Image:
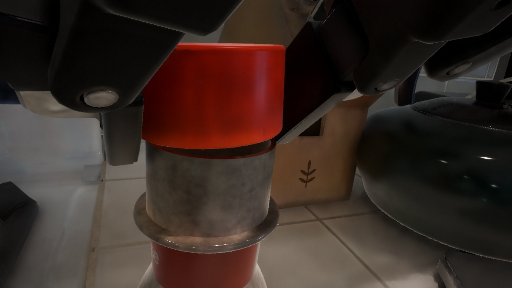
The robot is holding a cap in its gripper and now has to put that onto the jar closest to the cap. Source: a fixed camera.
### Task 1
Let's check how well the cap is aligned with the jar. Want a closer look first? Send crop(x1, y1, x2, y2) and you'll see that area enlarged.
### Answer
crop(80, 0, 360, 280)
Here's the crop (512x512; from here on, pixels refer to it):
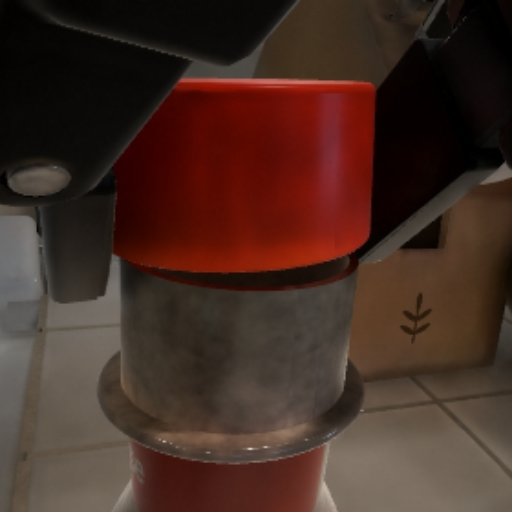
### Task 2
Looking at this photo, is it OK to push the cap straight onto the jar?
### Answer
No. Swing the cap's upper end 5° to the right, pivoting on its leading end. Shift the cap 1 mm to the right and 2 mm nearer to the camera. Then push it straight on.
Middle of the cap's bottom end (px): (239, 231)
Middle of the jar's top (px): (242, 249)
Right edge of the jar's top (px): (358, 256)
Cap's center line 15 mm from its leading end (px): (236, 137)
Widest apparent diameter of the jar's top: 240 px
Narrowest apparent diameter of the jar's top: 70 px
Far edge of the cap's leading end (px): (241, 203)
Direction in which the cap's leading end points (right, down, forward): [-0.01, 0.95, 0.31]
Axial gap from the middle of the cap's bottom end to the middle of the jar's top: 2 mm
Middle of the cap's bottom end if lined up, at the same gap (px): (243, 235)
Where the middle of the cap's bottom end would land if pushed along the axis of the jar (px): (238, 245)
